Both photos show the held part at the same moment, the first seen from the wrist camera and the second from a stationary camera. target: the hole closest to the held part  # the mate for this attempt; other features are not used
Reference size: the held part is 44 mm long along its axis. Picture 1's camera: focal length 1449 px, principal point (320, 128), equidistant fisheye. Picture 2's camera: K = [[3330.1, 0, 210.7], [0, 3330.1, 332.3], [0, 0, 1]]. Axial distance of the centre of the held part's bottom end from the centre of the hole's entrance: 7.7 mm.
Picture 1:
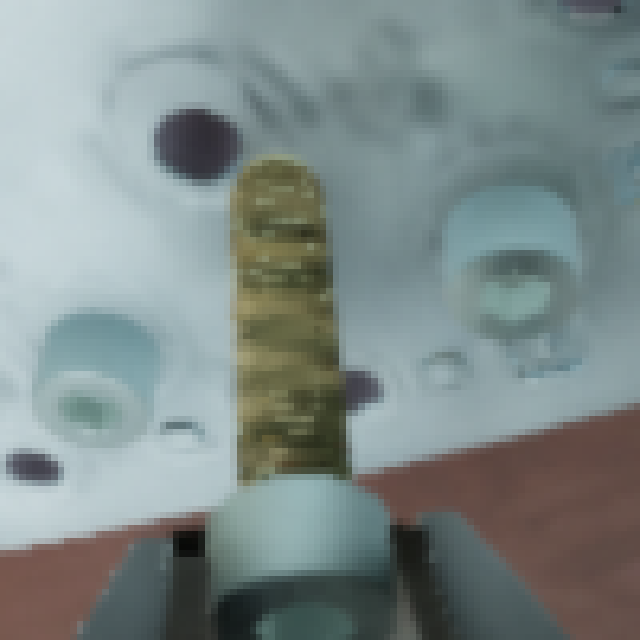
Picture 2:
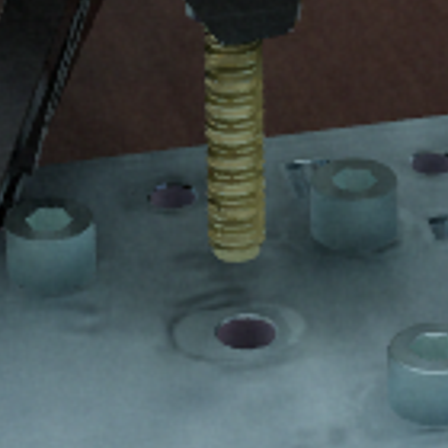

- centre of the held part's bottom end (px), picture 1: (278, 179)
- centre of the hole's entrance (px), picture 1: (197, 146)
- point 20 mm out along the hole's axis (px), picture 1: (169, 308)
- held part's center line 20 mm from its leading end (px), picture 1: (289, 356)
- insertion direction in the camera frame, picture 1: [0.05, -0.64, 0.77]
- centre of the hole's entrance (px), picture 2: (246, 331)
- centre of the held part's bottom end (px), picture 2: (235, 252)
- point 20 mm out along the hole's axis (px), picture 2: (243, 206)
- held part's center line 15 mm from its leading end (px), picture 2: (234, 152)
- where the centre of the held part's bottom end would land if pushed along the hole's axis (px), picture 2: (237, 299)
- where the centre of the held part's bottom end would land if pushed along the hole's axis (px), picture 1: (284, 122)
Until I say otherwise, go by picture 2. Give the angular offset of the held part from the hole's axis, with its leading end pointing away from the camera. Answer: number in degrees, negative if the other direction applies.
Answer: -6
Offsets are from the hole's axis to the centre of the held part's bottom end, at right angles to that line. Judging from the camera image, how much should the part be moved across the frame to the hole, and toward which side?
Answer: 1 mm toward the right
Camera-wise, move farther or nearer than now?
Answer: Nearer
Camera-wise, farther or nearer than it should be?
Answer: Farther
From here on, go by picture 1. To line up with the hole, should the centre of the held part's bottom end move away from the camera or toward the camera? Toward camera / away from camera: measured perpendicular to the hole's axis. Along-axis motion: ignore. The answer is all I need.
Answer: away
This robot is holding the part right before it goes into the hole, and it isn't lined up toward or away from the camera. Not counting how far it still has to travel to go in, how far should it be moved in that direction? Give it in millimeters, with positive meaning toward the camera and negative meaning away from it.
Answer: -4 mm
